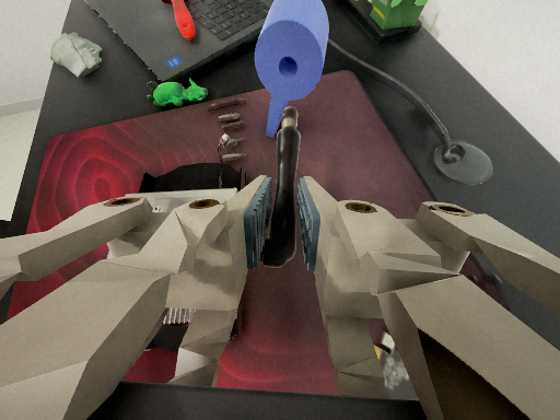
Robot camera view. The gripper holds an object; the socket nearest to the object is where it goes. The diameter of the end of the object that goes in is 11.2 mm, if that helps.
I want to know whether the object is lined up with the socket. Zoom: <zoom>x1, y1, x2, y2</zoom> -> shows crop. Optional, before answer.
<zoom>240, 50, 370, 180</zoom>
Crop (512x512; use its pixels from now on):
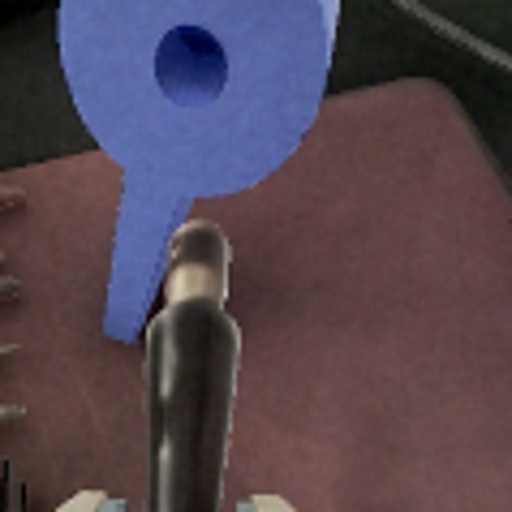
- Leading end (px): [199, 241]
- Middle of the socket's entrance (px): [190, 69]
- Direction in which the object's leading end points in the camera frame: [0.08, -0.93, 0.35]
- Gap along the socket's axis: 32 mm
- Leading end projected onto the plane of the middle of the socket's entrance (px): [227, 124]

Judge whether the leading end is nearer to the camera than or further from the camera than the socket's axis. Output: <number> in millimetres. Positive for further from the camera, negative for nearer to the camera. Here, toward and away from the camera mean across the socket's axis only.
7

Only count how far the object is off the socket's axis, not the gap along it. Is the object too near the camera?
No

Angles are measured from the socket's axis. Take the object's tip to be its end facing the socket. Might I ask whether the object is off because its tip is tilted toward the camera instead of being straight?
No

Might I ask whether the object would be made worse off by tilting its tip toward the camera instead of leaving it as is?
No

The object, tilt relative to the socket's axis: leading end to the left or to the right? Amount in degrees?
6° left

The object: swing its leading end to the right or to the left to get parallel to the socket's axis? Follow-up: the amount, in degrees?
6° right
